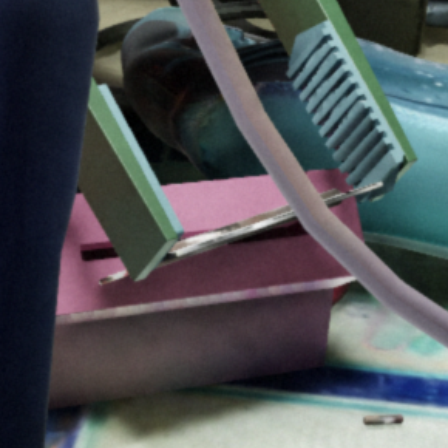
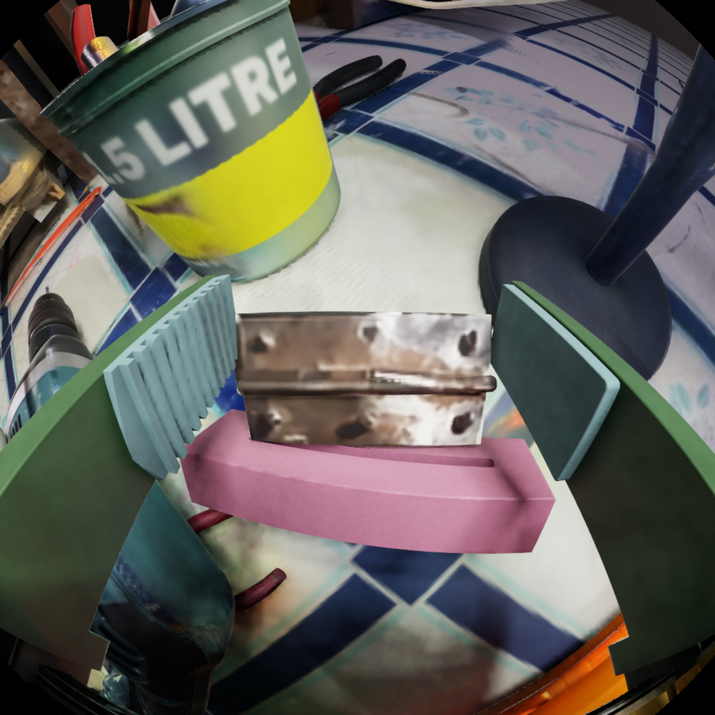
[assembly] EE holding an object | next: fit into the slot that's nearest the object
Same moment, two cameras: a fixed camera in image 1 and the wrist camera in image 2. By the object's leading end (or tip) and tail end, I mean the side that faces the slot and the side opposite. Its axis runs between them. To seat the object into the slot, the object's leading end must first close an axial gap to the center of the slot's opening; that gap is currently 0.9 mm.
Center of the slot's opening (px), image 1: (199, 239)
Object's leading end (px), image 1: (204, 247)
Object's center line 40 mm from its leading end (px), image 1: (277, 218)
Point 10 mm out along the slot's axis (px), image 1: (216, 232)
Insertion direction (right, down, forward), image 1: [-0.56, 0.21, 0.80]
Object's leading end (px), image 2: (366, 445)
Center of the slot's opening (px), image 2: (367, 453)
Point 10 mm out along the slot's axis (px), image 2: (368, 422)
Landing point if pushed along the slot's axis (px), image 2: (366, 448)
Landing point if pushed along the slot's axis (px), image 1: (203, 248)
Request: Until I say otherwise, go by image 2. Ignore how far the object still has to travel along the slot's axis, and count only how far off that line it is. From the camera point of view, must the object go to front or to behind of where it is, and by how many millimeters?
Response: To front, 2.6 mm
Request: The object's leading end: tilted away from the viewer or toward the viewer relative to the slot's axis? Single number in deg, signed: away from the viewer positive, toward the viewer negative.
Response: -1
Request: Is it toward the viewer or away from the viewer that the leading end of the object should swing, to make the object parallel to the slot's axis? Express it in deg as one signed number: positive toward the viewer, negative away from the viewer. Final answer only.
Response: -1
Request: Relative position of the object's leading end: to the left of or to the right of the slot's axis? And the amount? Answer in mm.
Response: Left, 0.3 mm
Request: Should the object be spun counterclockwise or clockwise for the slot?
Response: Clockwise
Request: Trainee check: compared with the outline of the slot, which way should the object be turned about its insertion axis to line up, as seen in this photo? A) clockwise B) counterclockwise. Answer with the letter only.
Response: A
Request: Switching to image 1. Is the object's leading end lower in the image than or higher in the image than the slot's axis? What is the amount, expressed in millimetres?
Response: Lower, 2.7 mm
